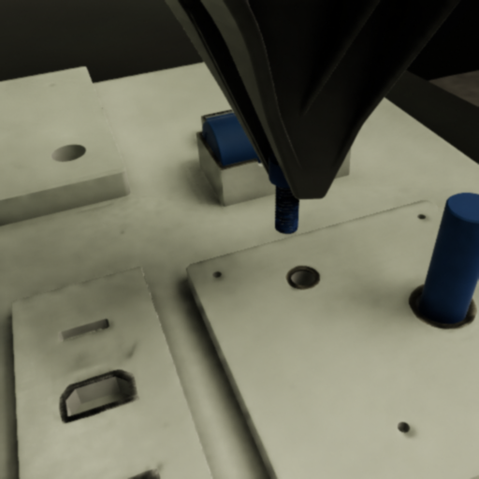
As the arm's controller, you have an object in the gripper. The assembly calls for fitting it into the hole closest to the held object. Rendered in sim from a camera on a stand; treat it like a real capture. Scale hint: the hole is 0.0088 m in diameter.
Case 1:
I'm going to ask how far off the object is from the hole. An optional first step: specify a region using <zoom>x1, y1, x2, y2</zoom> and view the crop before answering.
<zoom>190, 150, 370, 330</zoom>
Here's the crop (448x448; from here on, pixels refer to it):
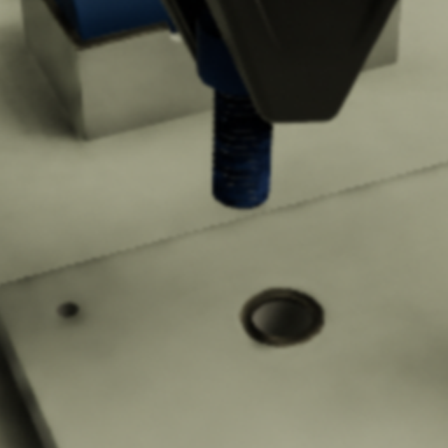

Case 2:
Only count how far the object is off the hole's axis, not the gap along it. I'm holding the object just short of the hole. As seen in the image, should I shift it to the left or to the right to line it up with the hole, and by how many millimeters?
To the right, 6.0 mm

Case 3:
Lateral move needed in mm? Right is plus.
6.0 mm
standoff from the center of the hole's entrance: 23.2 mm

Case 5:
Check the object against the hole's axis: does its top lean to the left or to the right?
right

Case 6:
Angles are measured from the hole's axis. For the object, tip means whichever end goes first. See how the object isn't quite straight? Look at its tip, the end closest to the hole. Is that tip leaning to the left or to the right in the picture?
Left
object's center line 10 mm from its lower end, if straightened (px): (240, 135)
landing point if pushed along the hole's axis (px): (241, 316)
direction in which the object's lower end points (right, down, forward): [0.03, 0.79, 0.61]
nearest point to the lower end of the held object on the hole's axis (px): (284, 194)
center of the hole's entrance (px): (282, 316)
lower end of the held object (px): (240, 194)
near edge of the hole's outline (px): (282, 337)
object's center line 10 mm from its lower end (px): (242, 135)

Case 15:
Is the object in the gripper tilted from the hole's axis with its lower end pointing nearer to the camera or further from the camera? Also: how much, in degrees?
1.0° nearer

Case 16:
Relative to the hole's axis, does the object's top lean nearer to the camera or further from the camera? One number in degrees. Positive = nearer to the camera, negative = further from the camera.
-1.0
